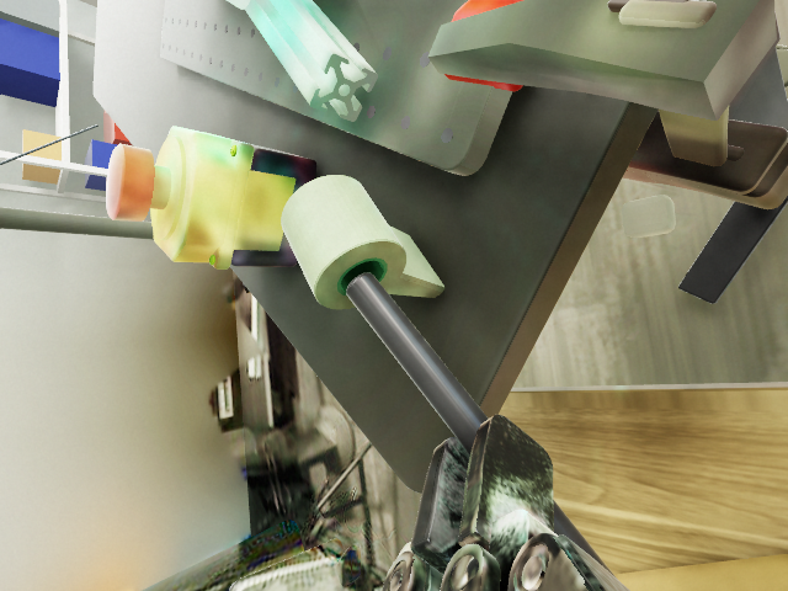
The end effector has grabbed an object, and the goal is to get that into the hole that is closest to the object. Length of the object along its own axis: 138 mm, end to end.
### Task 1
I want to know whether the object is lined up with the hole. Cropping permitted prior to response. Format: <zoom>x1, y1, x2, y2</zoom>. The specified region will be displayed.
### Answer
<zoom>290, 230, 420, 360</zoom>
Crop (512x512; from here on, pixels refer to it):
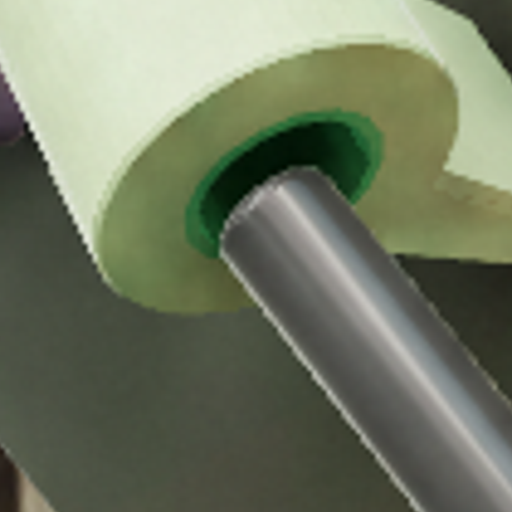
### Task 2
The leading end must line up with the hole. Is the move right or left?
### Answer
right
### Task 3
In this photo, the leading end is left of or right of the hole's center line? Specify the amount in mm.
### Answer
left, 2 mm
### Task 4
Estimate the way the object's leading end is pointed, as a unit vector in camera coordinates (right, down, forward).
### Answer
[-0.61, -0.75, 0.25]
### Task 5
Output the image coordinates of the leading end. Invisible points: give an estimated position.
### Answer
(264, 201)
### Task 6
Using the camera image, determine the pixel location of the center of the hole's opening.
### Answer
(285, 188)
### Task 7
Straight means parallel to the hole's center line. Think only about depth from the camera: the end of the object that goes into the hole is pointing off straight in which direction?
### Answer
Toward the camera
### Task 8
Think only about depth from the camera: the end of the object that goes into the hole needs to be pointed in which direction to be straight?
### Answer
Away from the camera
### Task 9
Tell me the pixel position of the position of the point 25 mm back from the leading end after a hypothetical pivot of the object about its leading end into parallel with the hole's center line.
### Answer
(396, 438)
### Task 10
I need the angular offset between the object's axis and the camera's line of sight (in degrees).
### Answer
71°
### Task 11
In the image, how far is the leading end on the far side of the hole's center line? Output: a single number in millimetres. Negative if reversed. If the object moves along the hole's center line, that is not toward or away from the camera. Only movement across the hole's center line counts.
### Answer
-4
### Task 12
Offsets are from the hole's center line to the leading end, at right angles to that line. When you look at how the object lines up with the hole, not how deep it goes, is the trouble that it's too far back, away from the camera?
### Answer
No
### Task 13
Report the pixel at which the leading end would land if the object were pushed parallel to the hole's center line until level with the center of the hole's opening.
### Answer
(251, 178)
